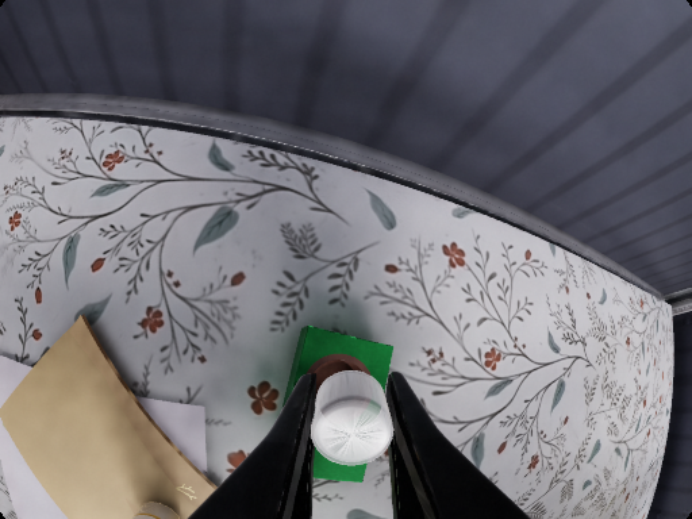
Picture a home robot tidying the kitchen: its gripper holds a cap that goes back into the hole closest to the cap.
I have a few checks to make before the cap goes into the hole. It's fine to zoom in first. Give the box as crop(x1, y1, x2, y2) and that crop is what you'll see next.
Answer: crop(220, 310, 380, 470)
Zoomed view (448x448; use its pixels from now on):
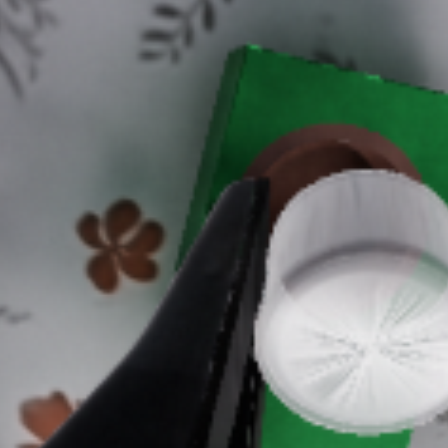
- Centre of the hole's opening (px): [332, 222]
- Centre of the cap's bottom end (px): [366, 256]
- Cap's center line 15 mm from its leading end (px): [368, 306]
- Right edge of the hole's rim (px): [414, 218]
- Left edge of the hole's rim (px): [247, 223]
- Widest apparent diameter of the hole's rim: 168 px
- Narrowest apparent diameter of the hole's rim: 161 px
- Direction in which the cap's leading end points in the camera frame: [0.00, 0.05, 1.00]
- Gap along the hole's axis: 19 mm
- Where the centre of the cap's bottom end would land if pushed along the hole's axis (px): [331, 235]
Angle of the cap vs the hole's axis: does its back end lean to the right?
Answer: No
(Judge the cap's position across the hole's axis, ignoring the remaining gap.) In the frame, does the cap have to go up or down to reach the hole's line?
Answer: It has to go up in the frame.
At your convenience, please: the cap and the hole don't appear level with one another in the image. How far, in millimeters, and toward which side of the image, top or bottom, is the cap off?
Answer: Toward the bottom, 2 mm
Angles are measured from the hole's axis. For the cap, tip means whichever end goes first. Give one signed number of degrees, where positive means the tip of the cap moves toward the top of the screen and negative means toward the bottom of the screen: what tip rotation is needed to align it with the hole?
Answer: -14
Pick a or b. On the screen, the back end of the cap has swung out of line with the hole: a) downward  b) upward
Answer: a
